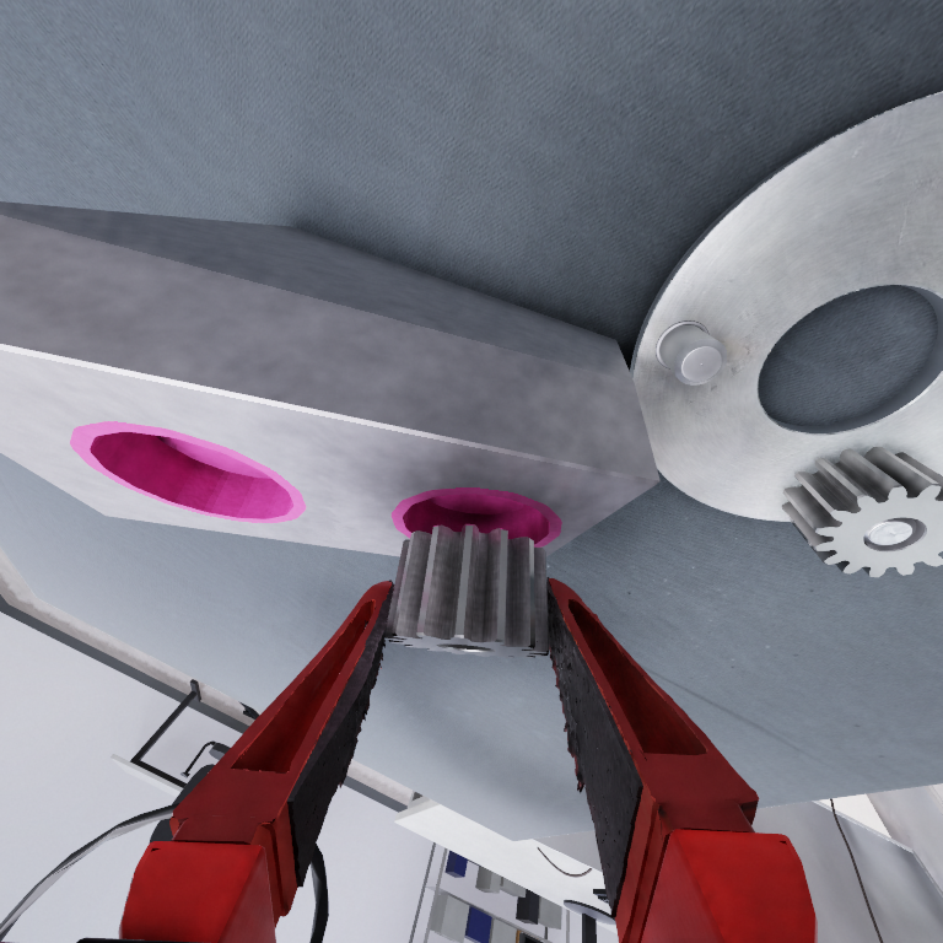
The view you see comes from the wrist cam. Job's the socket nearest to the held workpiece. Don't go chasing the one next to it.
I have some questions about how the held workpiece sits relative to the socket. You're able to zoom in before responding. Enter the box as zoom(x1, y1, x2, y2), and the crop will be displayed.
zoom(320, 460, 560, 700)
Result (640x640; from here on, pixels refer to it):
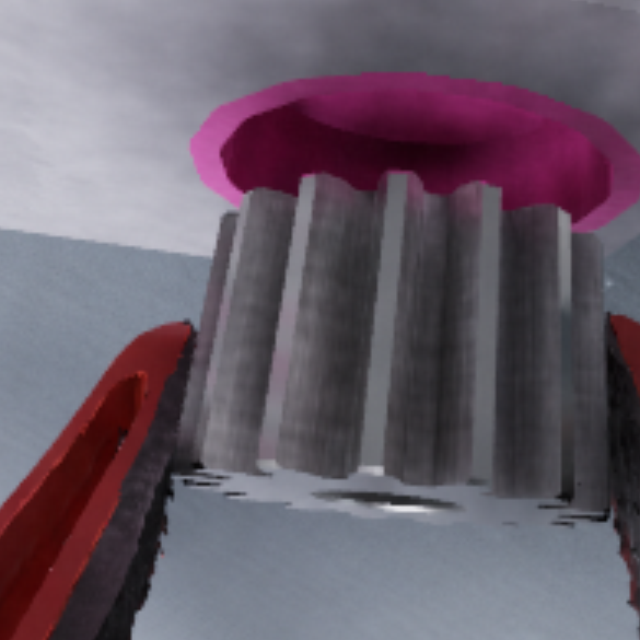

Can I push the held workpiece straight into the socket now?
Yes. It's lined up and straight, so slide it straight in.

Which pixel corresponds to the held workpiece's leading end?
(410, 246)

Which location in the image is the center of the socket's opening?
(415, 181)

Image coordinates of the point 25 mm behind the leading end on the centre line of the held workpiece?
(390, 495)

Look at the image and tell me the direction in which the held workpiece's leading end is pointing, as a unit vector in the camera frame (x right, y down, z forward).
[0.08, -0.84, 0.54]

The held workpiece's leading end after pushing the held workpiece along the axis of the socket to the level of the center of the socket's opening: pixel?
(414, 181)

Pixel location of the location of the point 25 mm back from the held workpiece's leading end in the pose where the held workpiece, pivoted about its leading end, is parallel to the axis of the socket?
(395, 495)

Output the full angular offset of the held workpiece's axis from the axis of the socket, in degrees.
1 deg
